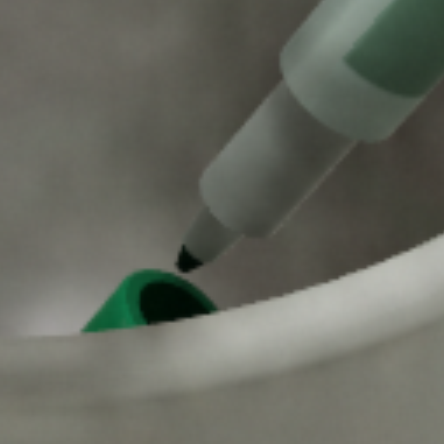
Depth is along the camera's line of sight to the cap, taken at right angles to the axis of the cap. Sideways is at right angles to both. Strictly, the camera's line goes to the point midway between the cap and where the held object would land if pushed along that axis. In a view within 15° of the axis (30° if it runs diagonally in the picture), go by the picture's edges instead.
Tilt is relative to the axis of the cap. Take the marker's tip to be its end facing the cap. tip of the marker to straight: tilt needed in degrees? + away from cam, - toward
-2°
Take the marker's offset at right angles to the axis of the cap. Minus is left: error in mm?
-2.3 mm
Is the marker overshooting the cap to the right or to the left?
left
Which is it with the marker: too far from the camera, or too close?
Too far from the camera, 2.1 mm.
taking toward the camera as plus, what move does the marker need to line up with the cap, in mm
+2.1 mm
